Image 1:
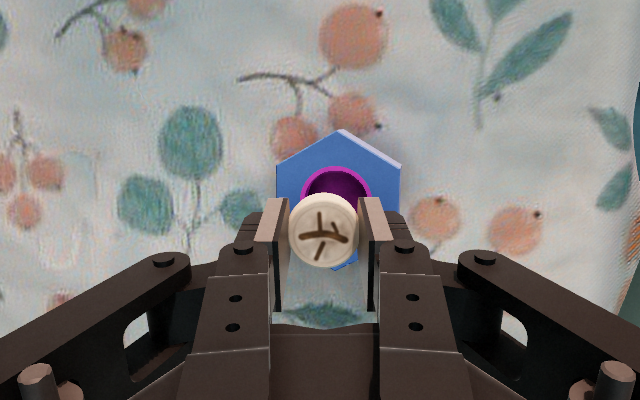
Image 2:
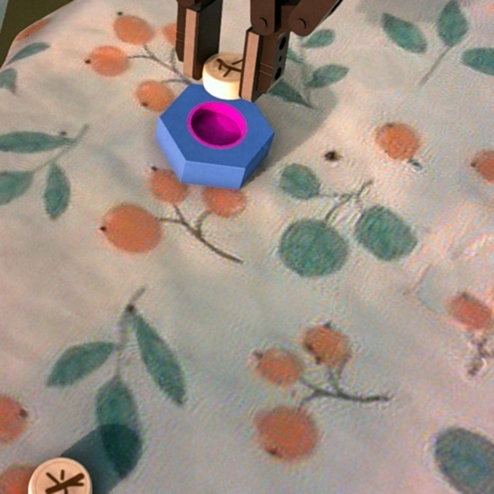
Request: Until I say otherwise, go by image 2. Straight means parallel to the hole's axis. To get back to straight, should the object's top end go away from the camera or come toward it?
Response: Toward
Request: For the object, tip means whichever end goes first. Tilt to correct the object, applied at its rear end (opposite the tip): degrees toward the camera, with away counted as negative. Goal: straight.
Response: 9°
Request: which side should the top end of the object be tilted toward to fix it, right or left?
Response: right
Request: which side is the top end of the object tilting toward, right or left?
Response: left
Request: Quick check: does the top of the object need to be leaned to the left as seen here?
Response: No.
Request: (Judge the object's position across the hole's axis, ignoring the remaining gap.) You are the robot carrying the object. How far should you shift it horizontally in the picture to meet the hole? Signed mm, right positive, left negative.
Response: -0.7 mm
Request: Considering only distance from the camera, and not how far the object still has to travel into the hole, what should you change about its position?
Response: Move it closer to the camera
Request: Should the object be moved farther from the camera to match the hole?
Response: No
